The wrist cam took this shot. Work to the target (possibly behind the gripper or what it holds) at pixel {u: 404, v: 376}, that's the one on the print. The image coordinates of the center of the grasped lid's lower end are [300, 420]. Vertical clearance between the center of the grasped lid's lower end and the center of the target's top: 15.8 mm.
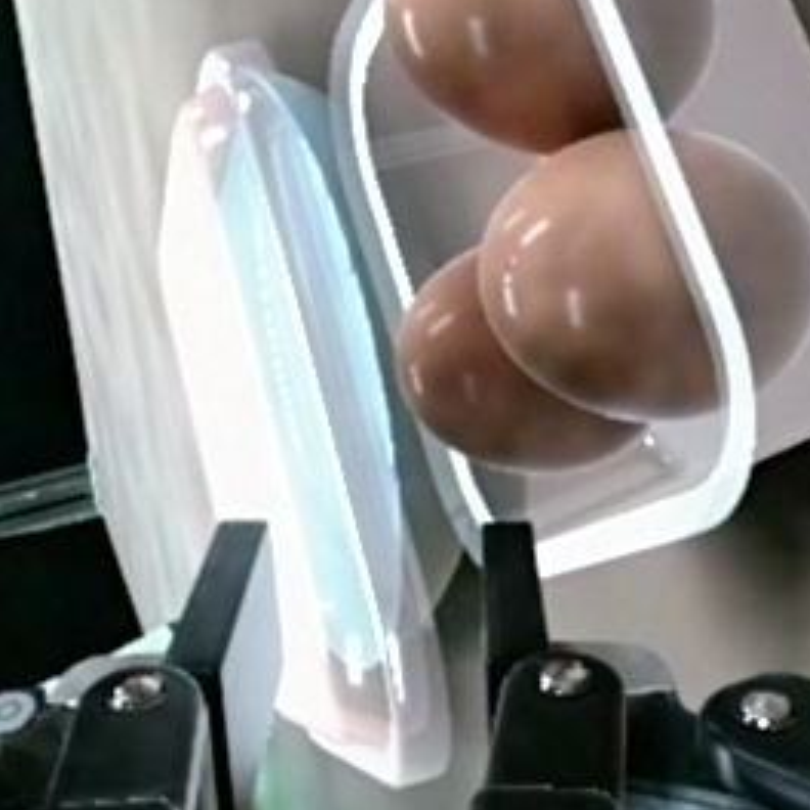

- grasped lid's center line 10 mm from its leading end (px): [239, 436]
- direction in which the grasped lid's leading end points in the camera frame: [0.93, -0.20, 0.32]
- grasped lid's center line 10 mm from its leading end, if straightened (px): [240, 436]
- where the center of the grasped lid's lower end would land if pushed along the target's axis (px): [391, 397]
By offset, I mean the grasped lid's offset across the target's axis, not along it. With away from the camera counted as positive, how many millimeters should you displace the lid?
-8.6 mm
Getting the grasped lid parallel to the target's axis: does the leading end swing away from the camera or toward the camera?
away
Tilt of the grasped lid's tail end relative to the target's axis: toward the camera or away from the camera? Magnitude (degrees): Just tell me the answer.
away, 4 degrees
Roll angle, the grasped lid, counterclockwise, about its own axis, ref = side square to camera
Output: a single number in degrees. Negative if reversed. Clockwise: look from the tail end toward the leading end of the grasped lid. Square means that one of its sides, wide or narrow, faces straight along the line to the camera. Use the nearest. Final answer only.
7
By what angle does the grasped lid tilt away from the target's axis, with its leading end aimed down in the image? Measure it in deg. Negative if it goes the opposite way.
0
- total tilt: 4 degrees
